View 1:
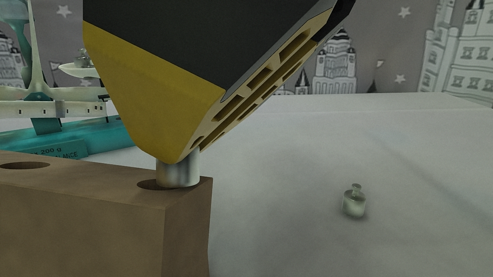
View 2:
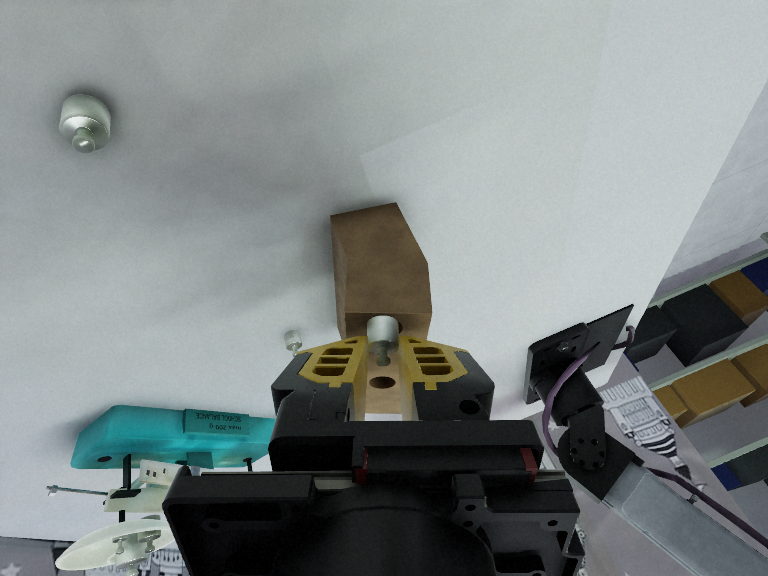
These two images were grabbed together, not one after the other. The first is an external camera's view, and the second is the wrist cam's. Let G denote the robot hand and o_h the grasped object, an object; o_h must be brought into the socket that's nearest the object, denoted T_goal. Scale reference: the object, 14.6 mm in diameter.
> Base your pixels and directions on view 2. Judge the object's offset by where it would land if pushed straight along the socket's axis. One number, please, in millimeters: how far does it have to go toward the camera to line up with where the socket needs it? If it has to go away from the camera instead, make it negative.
-5.5 mm
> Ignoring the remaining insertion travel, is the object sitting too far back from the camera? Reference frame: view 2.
No.
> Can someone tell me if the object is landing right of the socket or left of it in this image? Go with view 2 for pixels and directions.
It's landing left of it.
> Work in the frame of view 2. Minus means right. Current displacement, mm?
1.9 mm
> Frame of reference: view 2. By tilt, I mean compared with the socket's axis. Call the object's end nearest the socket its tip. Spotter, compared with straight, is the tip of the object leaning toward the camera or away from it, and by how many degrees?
Toward the camera, 4°
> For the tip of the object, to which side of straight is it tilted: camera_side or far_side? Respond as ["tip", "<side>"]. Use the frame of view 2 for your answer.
["tip", "camera_side"]
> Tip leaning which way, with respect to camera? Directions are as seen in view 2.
Toward the camera.
